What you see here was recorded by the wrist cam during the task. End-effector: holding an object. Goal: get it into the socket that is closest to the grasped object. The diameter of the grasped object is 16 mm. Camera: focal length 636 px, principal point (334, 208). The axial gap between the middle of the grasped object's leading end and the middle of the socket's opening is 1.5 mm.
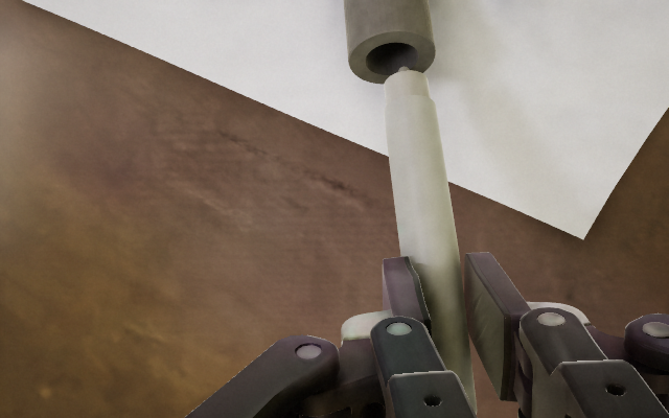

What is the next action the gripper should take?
Swing the object's tail end 2.3° away from the camera, pivoting on its leading end. Move the object 3.3 mm left and 3.1 mm toward the camera. Then slide it straight in.
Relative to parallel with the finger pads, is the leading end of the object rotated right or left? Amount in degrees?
Left, 0.2°
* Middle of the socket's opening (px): (391, 59)
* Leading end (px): (403, 67)
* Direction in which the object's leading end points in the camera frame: [-0.06, -0.90, 0.43]
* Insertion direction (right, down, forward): [-0.06, -0.92, 0.40]
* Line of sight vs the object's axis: 52.5°
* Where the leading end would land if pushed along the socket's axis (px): (403, 63)
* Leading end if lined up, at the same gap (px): (392, 63)
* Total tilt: 2.4°
